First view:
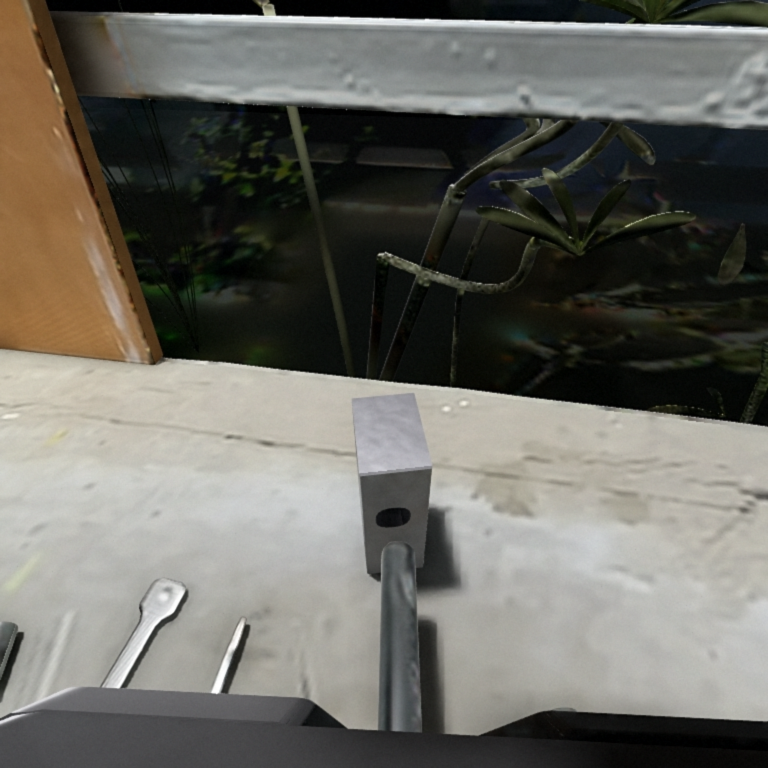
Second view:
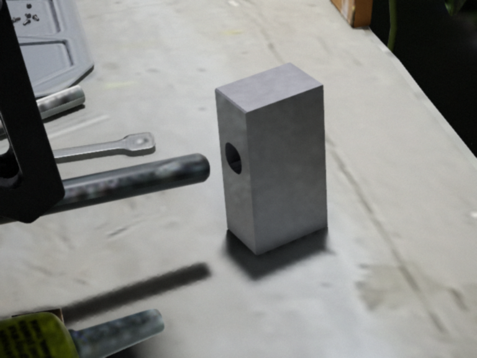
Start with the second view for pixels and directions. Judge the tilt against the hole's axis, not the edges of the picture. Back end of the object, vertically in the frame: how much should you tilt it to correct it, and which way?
9°, down
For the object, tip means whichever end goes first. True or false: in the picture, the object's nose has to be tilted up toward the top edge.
True
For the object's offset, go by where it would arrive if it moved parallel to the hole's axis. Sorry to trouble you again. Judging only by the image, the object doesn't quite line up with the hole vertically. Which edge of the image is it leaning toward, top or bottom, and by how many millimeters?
Top, 0.6 mm
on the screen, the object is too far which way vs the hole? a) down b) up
b
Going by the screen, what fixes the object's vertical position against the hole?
Bring it lower
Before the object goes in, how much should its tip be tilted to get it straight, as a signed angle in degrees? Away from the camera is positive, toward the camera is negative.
+4°
